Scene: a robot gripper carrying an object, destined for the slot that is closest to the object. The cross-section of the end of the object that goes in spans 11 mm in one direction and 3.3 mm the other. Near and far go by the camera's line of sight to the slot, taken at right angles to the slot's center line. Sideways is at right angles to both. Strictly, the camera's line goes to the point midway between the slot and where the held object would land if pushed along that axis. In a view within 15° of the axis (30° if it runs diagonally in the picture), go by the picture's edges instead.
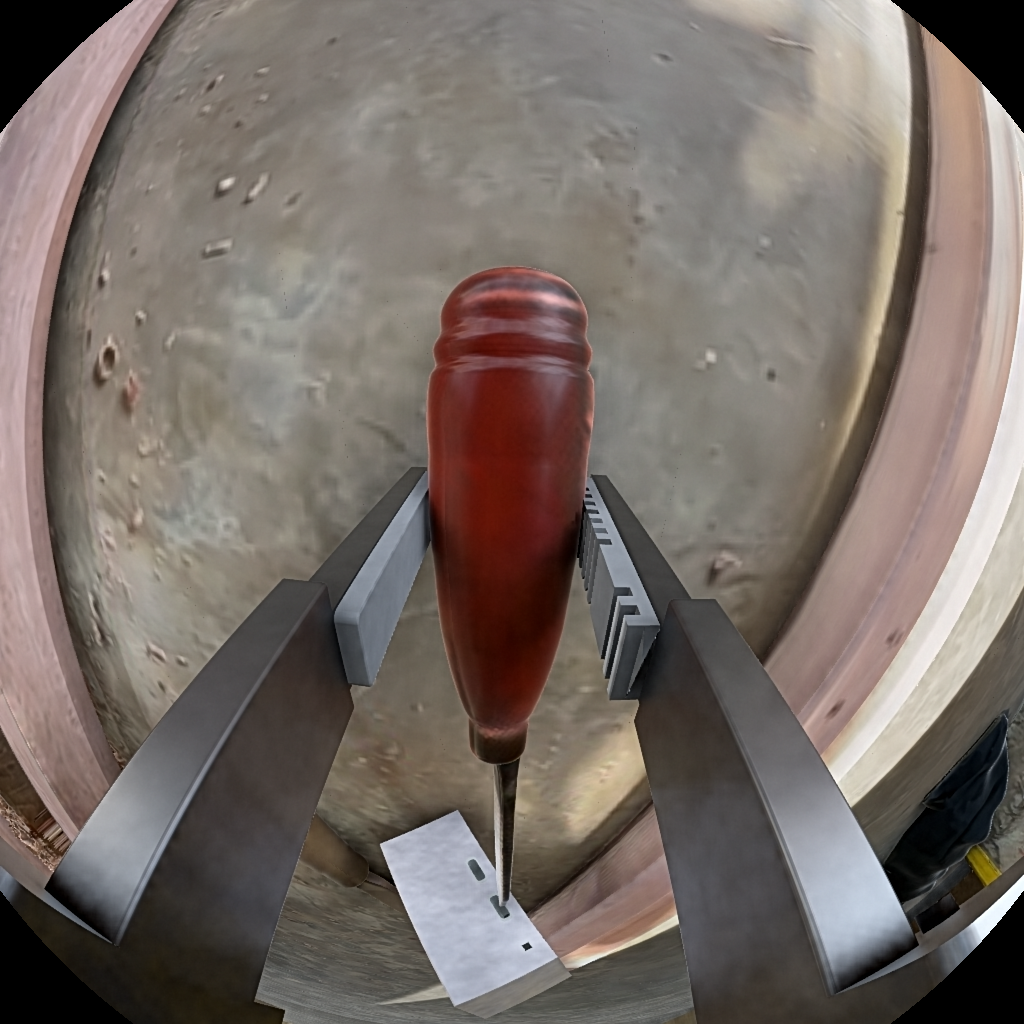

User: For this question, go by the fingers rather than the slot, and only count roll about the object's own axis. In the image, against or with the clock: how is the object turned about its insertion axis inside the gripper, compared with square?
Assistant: against the clock

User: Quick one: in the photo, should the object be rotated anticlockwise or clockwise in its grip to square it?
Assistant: It should be rotated clockwise in its grip.

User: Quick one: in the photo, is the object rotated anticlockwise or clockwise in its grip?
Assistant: It's rotated anticlockwise in its grip.

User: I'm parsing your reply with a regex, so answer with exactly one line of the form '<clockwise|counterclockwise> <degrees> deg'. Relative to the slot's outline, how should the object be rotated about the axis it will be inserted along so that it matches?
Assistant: counterclockwise 15 deg

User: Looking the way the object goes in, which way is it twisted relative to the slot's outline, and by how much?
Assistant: Clockwise, 15°

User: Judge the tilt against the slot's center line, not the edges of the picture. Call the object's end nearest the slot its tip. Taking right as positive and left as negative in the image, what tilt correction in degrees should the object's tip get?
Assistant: 15°

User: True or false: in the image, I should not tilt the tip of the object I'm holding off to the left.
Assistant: True

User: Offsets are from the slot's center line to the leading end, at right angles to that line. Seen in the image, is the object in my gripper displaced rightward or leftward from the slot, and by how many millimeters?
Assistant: Rightward, 1.4 mm

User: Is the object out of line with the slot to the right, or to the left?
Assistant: right

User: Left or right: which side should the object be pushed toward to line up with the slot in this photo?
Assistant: left
